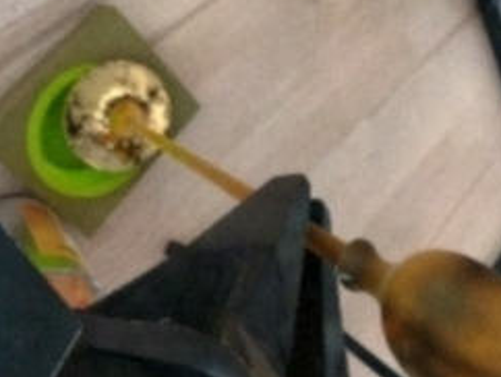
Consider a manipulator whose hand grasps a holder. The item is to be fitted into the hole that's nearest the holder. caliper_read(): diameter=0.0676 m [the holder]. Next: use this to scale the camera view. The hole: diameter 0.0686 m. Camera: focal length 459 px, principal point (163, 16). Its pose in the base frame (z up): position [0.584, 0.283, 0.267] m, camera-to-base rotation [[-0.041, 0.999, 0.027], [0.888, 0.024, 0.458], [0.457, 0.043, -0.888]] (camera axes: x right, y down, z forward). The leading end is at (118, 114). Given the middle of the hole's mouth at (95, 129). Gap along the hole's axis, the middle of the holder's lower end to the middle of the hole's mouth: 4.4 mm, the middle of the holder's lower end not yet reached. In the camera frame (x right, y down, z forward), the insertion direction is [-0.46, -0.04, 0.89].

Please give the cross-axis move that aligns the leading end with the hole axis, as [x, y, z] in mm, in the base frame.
[9.5, -12.6, 0.0]
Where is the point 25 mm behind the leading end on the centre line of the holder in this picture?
(129, 122)
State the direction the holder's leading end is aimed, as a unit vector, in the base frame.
[0.07, 0.10, -0.99]
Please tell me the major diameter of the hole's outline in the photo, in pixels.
116
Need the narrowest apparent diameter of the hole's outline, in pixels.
101
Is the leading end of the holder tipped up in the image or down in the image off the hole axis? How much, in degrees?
4 deg down
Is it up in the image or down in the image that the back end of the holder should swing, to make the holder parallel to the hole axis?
Down
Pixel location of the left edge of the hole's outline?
(39, 137)
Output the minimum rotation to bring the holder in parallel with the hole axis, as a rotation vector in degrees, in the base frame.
[-6, 4, 0]
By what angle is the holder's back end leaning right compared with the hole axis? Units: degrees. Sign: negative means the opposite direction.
-6
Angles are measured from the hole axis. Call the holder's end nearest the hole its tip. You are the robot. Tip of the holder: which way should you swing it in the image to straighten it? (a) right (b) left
b
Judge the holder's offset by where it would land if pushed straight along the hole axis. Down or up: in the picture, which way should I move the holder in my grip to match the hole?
down
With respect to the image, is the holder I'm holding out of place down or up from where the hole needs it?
up
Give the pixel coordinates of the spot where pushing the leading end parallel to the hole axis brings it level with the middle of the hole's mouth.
(115, 113)
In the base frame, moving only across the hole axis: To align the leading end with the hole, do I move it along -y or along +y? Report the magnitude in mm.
13 mm -y
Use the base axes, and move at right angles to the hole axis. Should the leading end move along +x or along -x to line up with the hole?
+x
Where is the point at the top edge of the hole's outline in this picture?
(95, 74)
